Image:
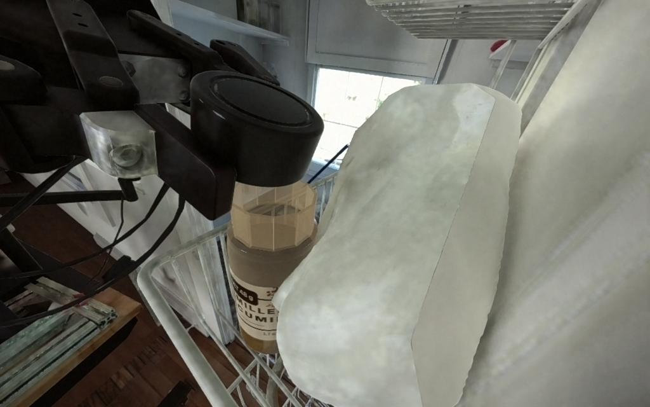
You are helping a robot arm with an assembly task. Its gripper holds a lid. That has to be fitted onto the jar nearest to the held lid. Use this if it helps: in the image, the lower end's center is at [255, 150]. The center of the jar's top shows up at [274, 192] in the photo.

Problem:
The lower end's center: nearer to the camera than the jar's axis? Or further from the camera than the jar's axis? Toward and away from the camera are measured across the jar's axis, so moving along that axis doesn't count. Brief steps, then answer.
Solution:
Lower end at [255, 150], jar at [274, 192]
Gap along the axis ≈ 17.3 mm
Pushed straight on, it lands at [257, 188]
Its miss has a component of 3.9 px further from the camera
Scale that way ≈ 1.12 px/mm
Offset = 3.9 / 1.12 = 3.5 mm
Answer: Further
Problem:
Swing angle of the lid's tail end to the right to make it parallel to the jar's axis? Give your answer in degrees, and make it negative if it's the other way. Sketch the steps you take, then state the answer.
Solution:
Lower end at [255, 150]
20 mm back along its center line: [266, 101]
If it were straight, that would be at [252, 95]
The difference has a component of 13.3 px to the right
At about 3.04 px/mm, that's 13.3 / 3.04 = 4.4 mm
Its tail end leans asin(4.4 / 20) = 13° that way, so its lower end points to the left
Answer: -13
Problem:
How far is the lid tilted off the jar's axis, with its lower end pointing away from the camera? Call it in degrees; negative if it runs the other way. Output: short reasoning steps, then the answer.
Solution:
If it were straight, the lid would be seen about 71° from end-on
It's seen about 59° from end-on
Its tail end leans 71 - 59 = 12° nearer to the camera, so its lower end points further from the camera
Answer: +12
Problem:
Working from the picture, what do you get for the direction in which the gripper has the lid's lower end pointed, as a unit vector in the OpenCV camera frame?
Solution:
[-0.38, 0.70, 0.61]
